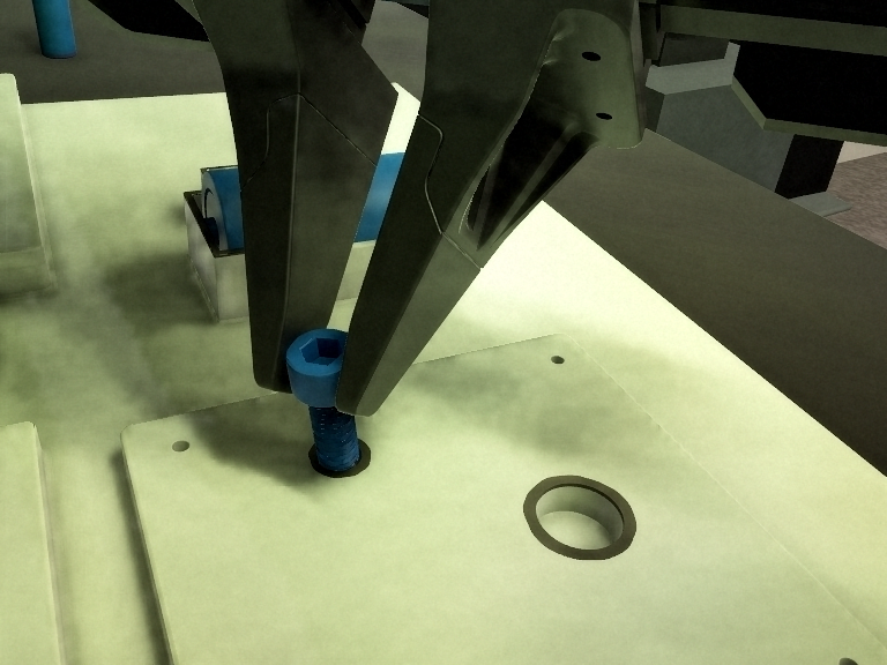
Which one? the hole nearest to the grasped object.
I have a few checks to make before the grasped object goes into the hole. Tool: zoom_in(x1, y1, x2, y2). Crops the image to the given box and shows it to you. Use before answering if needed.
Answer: zoom_in(240, 270, 450, 480)
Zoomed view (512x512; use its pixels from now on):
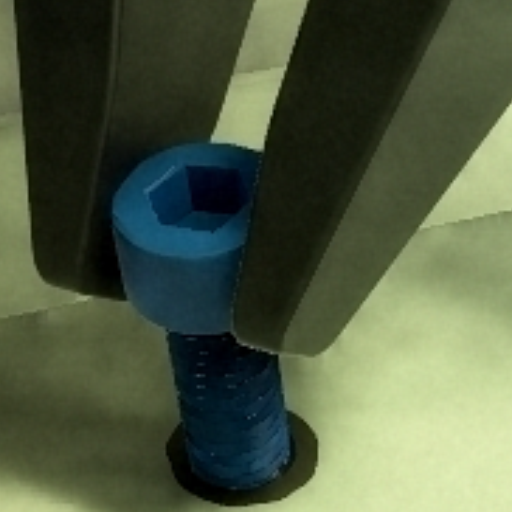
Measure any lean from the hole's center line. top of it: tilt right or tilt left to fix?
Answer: right
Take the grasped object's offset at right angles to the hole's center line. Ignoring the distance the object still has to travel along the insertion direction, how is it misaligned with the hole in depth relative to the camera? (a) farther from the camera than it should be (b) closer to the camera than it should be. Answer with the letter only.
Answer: b
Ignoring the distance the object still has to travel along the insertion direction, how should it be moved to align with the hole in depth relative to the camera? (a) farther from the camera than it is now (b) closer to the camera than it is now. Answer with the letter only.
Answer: a
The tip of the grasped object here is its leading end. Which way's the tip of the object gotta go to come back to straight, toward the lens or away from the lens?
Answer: Toward
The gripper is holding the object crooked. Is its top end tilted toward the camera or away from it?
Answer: toward
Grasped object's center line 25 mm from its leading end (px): (204, 228)
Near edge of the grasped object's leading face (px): (239, 494)
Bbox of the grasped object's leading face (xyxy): [188, 416, 290, 494]
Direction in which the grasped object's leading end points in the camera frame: [0.02, 0.76, 0.64]
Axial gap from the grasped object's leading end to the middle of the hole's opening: 2.0 mm
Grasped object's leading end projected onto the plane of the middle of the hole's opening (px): (239, 472)
